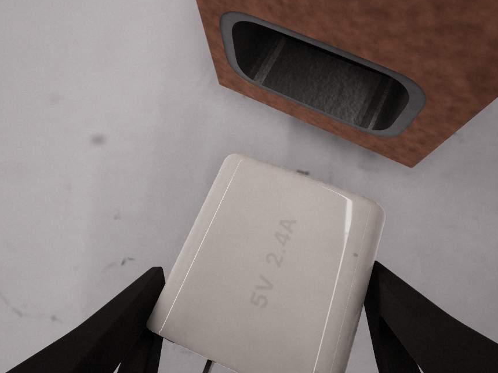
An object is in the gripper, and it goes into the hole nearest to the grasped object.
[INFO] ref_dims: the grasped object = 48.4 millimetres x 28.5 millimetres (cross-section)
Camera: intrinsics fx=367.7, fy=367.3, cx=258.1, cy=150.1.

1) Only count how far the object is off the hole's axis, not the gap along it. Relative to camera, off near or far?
Far

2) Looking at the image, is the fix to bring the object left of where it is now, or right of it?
The fix is to bring it left.

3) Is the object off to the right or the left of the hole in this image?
The right

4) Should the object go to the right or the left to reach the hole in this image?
The left

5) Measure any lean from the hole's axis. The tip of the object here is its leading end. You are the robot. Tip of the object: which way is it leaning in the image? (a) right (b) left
b

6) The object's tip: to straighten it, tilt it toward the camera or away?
Toward, by 6°.

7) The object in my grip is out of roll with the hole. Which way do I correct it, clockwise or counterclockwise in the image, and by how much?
Clockwise, by 2°.

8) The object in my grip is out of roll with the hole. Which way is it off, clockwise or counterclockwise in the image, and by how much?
Counterclockwise, by 2°.
